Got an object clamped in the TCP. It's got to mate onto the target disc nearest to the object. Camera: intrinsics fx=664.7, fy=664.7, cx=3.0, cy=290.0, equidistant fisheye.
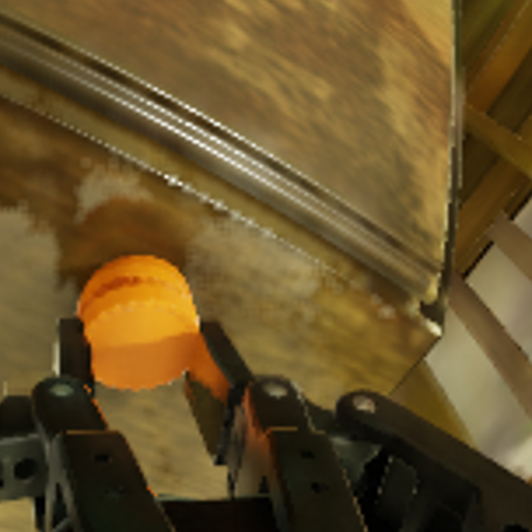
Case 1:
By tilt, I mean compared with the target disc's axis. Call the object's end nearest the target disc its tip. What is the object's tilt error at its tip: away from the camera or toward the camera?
The tip is off by 8° toward the camera.
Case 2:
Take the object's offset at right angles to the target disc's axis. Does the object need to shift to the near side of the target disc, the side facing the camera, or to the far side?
far
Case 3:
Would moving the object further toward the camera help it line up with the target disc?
No
